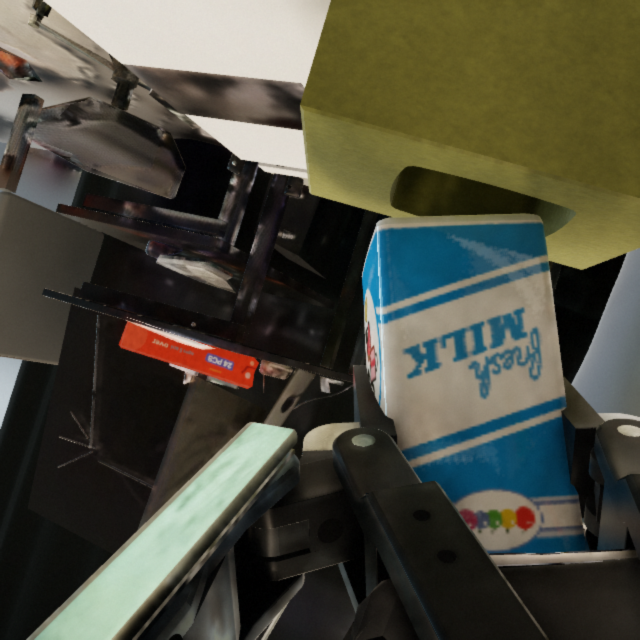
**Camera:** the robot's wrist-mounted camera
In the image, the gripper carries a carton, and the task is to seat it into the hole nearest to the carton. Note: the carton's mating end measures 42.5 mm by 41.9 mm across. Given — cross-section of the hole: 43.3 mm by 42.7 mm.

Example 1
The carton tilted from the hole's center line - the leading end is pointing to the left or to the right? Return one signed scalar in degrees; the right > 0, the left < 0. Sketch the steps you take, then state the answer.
Leading end at (442, 243)
50 mm back along its center line: (461, 443)
If it were straight, that would be at (389, 435)
The difference has a component of 70.3 px to the right
At about 4.22 px/mm, that's 70.3 / 4.22 = 16.7 mm
Its rear end leans asin(16.7 / 50) = 20° that way, so its leading end points to the left
=> -20
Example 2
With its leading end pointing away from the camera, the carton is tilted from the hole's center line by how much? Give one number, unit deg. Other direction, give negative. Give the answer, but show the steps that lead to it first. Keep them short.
If it were straight, the carton would be seen about 77° from end-on
It's seen about 70° from end-on
Its rear end leans 77 - 70 = 7° nearer to the camera, so its leading end points further from the camera
=> 7
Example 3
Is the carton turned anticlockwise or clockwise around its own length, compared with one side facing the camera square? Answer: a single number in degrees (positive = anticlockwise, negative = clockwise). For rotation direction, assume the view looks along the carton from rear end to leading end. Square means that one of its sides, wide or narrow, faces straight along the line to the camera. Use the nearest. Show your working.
Across its leading end, its midline runs from (367, 246) to (517, 241)
Square to the camera, that would run from (367, 252) to (520, 235)
So it's rolled about 13° clockwise
=> -13
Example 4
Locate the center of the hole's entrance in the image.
(473, 209)
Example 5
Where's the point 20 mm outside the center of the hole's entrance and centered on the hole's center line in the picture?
(452, 284)
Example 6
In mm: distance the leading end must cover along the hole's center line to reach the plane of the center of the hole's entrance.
10.4 mm
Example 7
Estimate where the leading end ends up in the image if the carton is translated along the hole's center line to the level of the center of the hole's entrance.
(453, 204)
